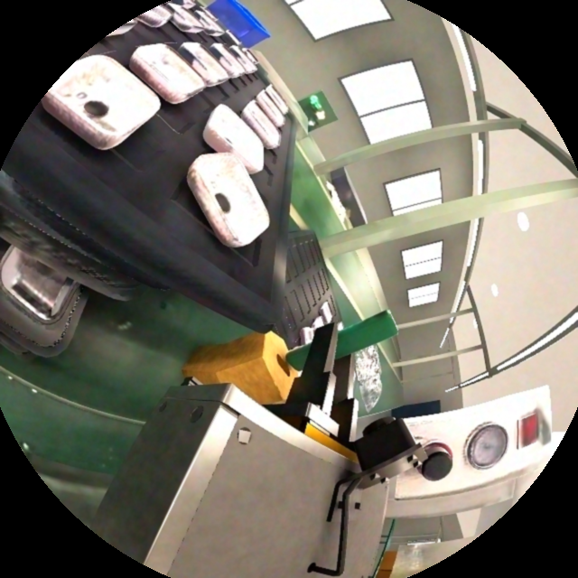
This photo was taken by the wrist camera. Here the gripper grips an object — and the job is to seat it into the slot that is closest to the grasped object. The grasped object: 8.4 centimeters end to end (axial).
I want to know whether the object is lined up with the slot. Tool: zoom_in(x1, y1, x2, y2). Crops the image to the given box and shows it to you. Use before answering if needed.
zoom_in(250, 280, 370, 400)
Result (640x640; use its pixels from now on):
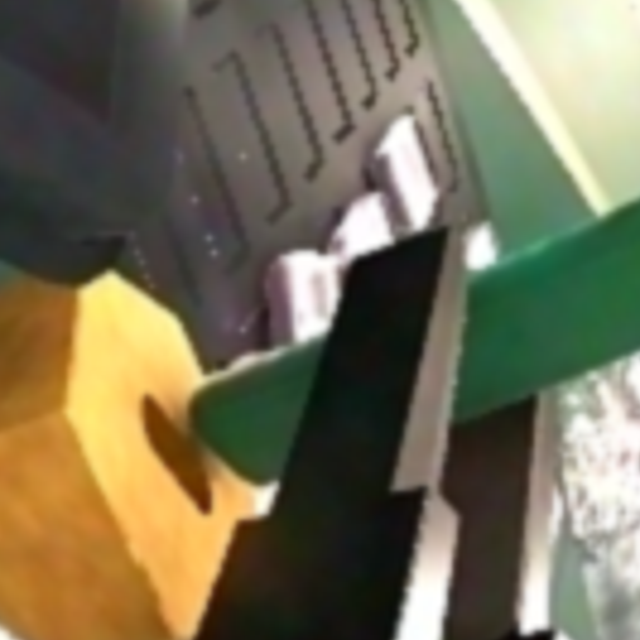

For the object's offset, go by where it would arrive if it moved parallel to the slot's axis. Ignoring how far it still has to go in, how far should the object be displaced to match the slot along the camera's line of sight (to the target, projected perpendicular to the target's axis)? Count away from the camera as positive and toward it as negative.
-10.8 mm

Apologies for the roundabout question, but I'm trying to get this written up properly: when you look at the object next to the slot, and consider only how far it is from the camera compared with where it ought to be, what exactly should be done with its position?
Move it closer to the camera

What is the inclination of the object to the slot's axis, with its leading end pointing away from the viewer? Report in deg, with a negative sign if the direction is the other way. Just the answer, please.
13.9

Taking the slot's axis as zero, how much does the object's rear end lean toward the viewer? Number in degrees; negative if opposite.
13.9
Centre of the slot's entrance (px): (178, 455)
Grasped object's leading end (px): (223, 437)
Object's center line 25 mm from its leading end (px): (370, 385)
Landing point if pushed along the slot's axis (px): (199, 445)
